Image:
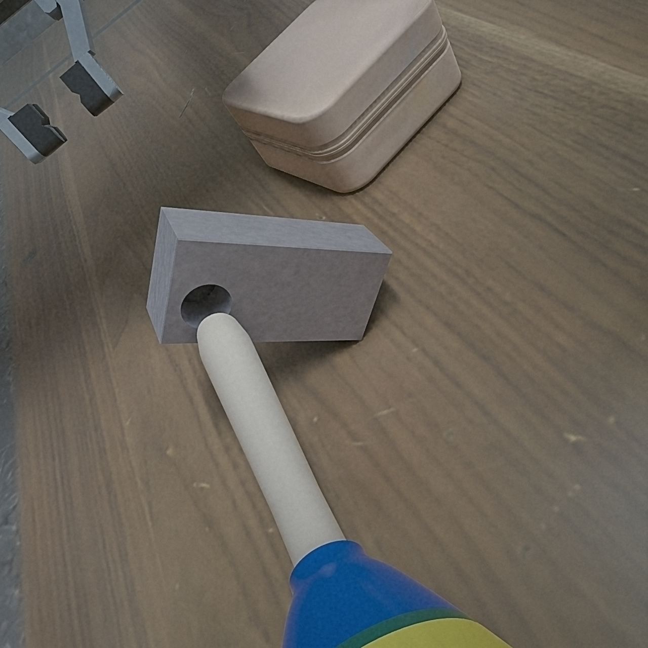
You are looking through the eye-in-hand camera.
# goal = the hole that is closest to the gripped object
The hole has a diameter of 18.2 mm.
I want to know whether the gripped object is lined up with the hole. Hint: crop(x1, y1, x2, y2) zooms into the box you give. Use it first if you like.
crop(120, 200, 370, 450)
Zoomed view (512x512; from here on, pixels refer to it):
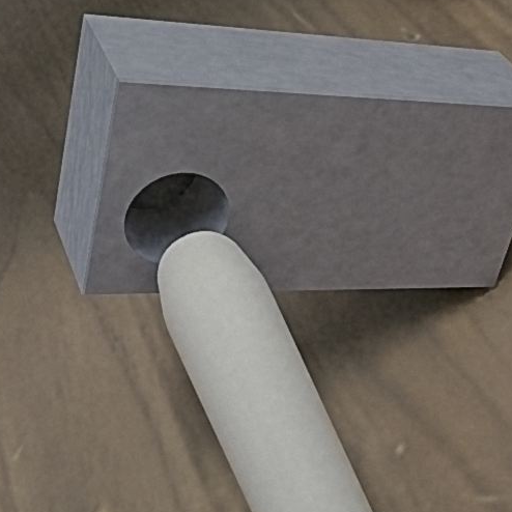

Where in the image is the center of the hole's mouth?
(177, 219)

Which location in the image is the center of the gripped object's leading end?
(197, 262)

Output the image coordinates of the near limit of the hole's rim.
(157, 179)

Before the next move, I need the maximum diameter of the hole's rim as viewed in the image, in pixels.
108 px

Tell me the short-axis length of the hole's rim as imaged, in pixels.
87 px

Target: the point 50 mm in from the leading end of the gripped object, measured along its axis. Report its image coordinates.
(279, 444)

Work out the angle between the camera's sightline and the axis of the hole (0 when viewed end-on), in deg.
36°

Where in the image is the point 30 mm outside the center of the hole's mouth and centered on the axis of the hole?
(230, 322)

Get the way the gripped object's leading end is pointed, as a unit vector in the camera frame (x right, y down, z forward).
[-0.36, -0.49, 0.80]

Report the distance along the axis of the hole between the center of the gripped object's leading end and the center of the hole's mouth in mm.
8.2 mm

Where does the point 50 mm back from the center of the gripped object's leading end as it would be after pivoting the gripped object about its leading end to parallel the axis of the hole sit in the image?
(300, 462)

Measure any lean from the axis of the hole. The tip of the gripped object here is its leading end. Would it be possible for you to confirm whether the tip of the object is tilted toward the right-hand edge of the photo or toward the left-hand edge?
It is tilted toward the right-hand edge.

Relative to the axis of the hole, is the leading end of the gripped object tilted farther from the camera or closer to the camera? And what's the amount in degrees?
Farther, 6°

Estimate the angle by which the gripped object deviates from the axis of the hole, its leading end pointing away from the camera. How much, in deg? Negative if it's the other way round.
6

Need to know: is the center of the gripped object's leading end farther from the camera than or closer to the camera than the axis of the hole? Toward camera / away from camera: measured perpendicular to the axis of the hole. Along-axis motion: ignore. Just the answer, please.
Farther
